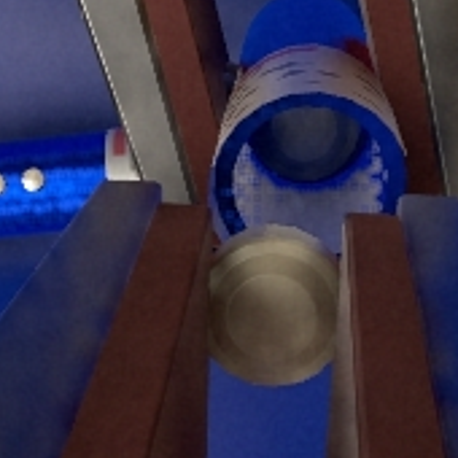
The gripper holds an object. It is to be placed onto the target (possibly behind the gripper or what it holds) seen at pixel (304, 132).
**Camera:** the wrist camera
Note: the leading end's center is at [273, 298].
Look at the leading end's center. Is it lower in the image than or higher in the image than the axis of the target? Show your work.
Leading end at [273, 298], target at [304, 132]
Gap along the axis ≈ 31.4 mm
Pushed straight on, it lands at [282, 156]
Its miss has a component of 24.4 px toward the bottom of the picture
Scale that way ≈ 12.46 px/mm
Offset = 24.4 / 12.46 = 2.0 mm
Final answer: lower
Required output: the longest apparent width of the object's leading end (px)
153
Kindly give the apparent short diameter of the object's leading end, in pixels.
146
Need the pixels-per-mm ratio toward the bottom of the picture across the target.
12.6
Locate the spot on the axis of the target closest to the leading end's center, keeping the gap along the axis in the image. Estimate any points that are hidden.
[303, 266]
